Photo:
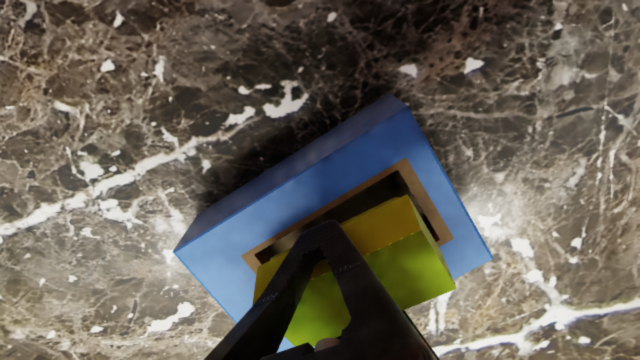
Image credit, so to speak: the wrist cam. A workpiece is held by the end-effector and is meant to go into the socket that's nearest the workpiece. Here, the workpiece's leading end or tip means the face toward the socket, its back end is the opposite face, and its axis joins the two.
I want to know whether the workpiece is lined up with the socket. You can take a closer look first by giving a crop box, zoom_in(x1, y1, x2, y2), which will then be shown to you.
zoom_in(180, 0, 540, 360)
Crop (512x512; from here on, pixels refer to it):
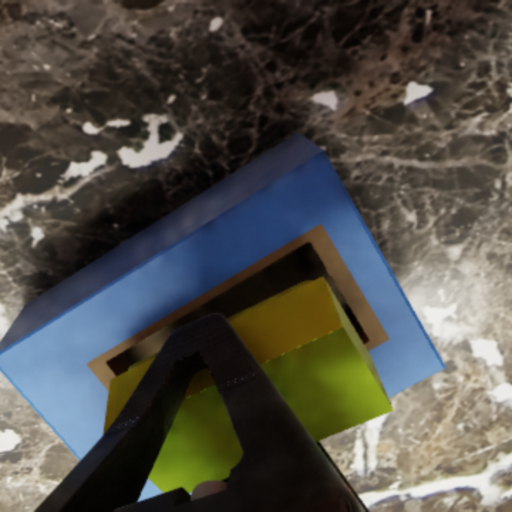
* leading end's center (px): (237, 355)
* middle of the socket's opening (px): (237, 351)
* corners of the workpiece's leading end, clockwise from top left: (123, 368), (313, 275), (354, 341), (174, 421)
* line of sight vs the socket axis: 30 degrees
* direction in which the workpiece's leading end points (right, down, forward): [-0.04, -0.55, 0.84]
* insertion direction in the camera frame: [-0.01, -0.34, 0.94]
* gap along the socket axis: 7 mm
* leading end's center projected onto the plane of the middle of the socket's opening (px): (235, 342)
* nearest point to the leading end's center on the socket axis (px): (239, 365)
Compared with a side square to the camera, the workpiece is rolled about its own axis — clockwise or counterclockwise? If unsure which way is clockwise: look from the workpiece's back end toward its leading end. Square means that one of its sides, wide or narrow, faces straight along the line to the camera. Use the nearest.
counterclockwise
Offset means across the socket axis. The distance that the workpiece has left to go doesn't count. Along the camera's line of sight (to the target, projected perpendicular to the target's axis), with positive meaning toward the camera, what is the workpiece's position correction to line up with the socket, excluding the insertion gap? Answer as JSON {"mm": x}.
{"mm": -3}
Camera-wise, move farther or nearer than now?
Farther
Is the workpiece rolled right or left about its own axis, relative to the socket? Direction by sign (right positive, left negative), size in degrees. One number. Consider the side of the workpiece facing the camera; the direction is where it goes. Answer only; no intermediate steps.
1
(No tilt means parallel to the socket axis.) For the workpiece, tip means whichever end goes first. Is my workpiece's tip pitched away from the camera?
No.
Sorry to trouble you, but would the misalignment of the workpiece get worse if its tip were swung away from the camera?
No
